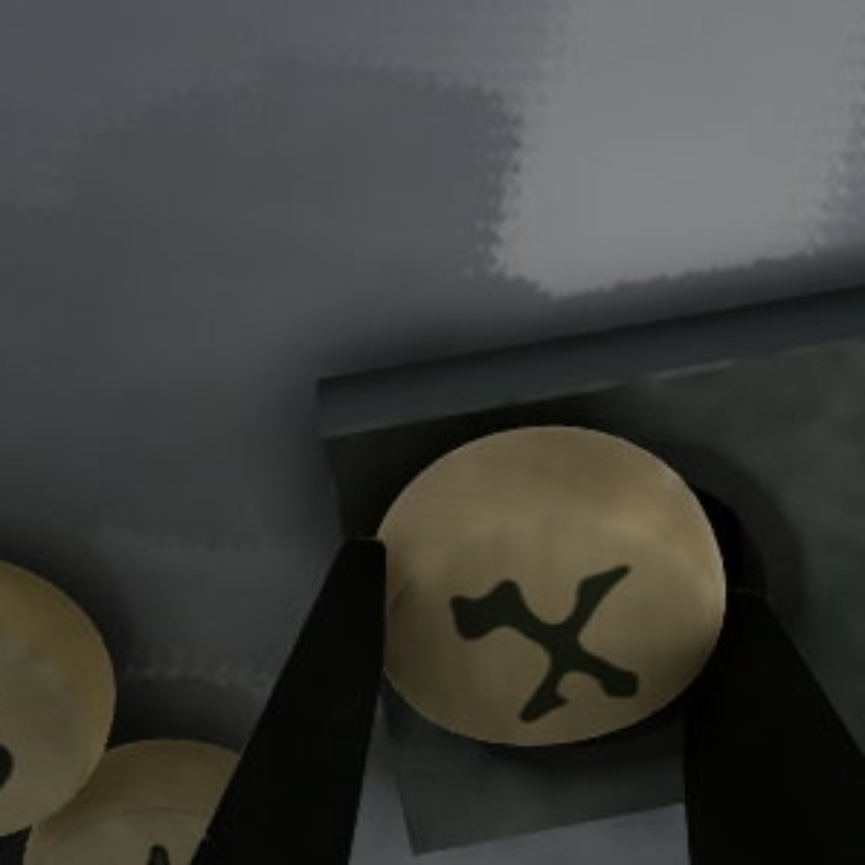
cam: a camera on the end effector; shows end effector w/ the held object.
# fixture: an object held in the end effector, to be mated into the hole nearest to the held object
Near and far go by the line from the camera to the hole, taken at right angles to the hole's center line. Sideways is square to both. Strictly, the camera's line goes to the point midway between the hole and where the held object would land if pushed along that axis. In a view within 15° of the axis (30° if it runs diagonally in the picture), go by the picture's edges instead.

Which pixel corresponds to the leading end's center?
[536, 551]
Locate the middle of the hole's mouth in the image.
[609, 620]
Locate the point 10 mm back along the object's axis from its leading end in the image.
[547, 618]
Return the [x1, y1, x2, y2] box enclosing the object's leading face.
[373, 419, 698, 659]
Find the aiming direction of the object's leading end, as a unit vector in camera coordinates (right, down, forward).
[-0.07, -0.68, 0.73]
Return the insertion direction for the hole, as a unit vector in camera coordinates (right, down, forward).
[-0.13, -0.51, 0.85]
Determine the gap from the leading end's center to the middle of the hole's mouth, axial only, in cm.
0.45 cm
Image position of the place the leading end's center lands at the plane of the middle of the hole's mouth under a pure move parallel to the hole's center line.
[529, 531]
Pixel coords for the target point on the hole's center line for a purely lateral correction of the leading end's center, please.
[618, 642]
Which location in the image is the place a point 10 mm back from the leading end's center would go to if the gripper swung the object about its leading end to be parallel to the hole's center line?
[555, 602]
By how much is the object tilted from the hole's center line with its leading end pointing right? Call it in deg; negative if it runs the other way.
8.0
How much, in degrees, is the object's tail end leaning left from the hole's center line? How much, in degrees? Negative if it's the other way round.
8.0
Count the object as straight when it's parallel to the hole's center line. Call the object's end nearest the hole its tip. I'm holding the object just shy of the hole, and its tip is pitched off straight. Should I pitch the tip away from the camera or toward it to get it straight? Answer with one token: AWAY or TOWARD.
AWAY
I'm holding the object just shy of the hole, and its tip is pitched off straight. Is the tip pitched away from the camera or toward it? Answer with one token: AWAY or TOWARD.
TOWARD
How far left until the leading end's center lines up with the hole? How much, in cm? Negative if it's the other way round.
-0.47
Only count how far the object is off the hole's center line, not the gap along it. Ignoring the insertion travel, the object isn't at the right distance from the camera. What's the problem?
It's too close to the camera.
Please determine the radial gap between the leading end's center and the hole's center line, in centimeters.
1.64 cm
